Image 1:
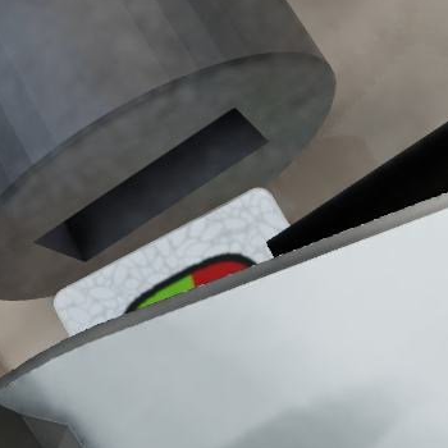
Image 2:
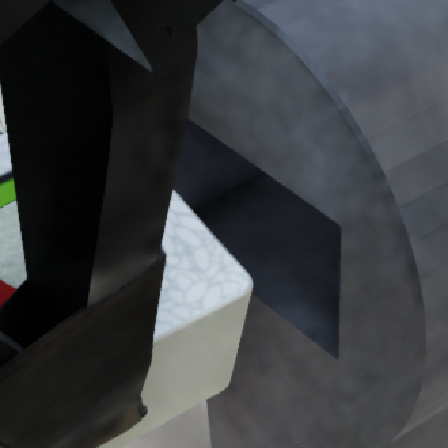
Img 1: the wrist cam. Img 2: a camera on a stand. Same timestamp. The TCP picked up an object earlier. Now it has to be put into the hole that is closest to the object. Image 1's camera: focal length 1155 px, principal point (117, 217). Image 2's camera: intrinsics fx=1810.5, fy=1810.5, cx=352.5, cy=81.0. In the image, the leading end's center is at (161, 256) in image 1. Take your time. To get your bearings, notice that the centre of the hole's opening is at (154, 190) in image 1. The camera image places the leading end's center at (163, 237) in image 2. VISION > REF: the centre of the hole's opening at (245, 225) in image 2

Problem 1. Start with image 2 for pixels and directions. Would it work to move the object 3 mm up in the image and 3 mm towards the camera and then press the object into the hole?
Not yet. That move goes the wrong way. Twist the object 16 deg counterclockwise, as seen from its tail end. Shift the object 3 mm down in the image and 3 mm towards the camera. Then guide it straight in.
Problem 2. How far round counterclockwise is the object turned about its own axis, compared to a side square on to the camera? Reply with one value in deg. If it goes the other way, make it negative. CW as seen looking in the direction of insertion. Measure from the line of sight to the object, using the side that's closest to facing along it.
+31
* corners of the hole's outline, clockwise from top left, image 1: (32, 242), (234, 107), (269, 141), (85, 262)
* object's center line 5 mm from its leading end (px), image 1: (176, 282)
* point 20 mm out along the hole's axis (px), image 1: (213, 293)
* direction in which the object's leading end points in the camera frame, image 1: [-0.46, -0.83, 0.32]
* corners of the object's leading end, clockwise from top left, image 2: (90, 94), (261, 282), (237, 381), (77, 197)
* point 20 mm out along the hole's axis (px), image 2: (123, 287)
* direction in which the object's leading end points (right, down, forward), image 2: [0.75, -0.36, 0.56]
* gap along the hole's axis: 10 mm
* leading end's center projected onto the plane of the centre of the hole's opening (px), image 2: (225, 206)
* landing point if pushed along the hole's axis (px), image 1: (131, 204)
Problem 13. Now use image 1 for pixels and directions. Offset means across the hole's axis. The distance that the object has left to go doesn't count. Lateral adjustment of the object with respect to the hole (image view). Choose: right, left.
Right
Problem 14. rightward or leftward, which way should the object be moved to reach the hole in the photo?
rightward
